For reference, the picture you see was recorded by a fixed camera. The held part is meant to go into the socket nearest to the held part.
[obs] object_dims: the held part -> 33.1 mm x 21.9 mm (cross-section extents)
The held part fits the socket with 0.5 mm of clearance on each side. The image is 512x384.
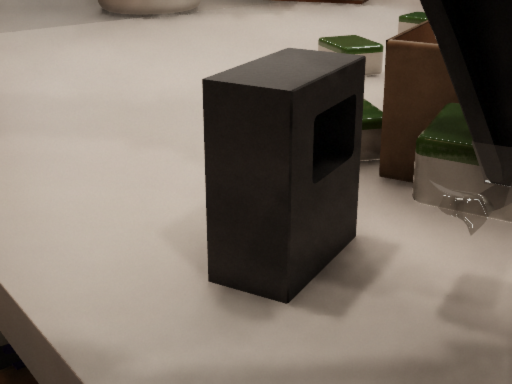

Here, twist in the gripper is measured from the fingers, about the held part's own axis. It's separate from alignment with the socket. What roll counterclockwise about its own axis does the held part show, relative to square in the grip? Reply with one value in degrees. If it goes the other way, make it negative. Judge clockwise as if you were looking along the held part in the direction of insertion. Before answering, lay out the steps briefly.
Across its leading end, its midline runs from [425, 180] to [430, 117]
Square in the fingers, that would run from [424, 182] to [432, 116]
So it's rolled about 7° counterclockwise
So: 7

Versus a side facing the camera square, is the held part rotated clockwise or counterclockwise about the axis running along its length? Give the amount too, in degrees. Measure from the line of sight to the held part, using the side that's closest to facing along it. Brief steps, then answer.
Across its leading end, its midline runs from [425, 180] to [430, 117]
Square to the camera, that would run from [421, 183] to [434, 115]
So it's rolled about 25° counterclockwise
So: 25 degrees counterclockwise

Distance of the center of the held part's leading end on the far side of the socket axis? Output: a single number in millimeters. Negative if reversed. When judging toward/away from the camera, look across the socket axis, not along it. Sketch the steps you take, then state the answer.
Leading end at [428, 149], socket at [335, 137]
Gap along the axis ≈ 31.6 mm
Pushed straight in, it lands at [333, 134]
Its miss has a component of 2.1 px to the near side
Scale that way ≈ 1.14 px/mm
Offset = 2.1 / 1.14 = 1.8 mm
So: -1.8

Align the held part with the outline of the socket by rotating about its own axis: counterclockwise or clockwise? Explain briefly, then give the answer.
Across its leading end, its midline runs from [425, 180] to [430, 117]
Matched to the socket, that would run from [424, 182] to [431, 116]
So it's rolled about 6° counterclockwise
So: Clockwise
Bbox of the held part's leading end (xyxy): [409, 100, 445, 202]
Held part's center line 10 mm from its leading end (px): [460, 155]
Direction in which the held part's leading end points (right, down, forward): [-0.88, -0.20, 0.44]
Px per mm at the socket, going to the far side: 1.1
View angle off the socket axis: 68 degrees
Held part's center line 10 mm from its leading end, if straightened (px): [460, 155]
